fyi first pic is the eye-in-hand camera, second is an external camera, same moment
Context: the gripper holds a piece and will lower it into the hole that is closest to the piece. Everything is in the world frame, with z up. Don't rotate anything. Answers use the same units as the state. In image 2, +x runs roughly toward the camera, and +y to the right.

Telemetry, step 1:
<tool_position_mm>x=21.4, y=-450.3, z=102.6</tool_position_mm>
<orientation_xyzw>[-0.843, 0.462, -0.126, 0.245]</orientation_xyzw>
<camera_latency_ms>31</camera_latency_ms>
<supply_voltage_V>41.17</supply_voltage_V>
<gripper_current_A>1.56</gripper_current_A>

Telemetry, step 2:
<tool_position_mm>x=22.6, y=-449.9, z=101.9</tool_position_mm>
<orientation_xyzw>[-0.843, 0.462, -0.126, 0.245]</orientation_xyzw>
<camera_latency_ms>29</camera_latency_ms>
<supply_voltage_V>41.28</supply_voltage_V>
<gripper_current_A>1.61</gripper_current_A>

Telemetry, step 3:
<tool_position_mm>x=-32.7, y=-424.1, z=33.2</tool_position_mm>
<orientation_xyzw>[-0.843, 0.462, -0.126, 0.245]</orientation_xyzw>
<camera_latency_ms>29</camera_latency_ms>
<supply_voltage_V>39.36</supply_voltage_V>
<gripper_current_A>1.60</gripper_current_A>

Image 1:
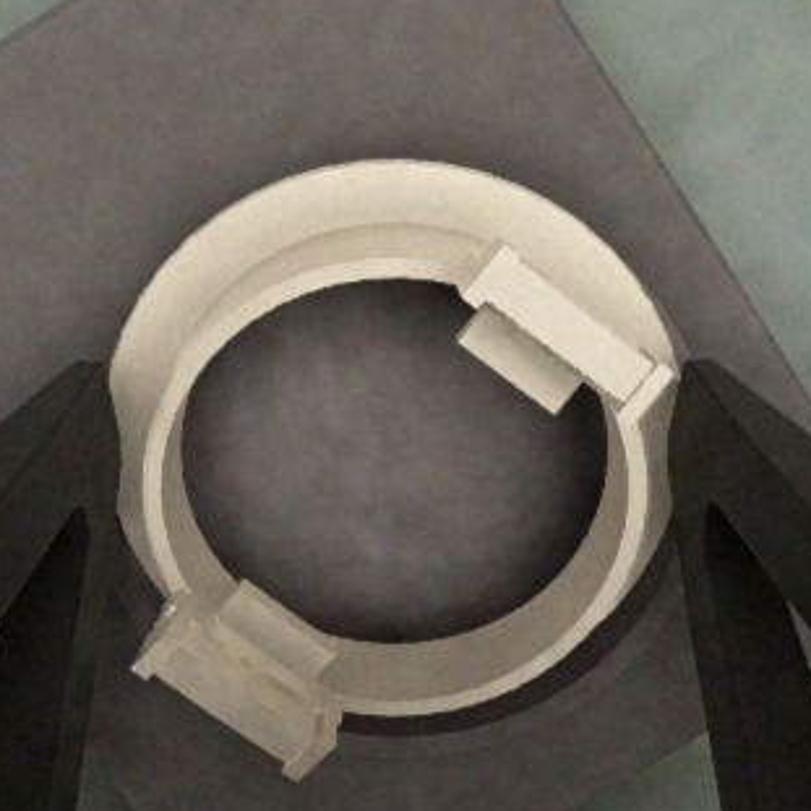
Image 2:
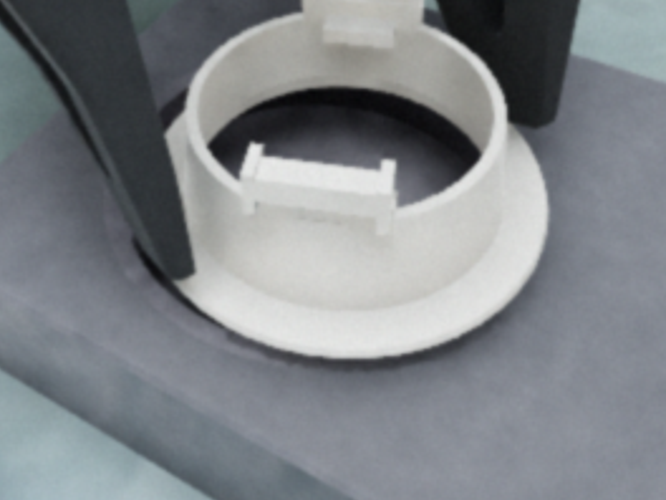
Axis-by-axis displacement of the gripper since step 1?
x=-54.1, y=26.2, z=-69.4

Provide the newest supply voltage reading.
39.36 V

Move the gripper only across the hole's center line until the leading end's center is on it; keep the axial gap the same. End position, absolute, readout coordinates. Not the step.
x=-37.6, y=-427.9, z=33.2
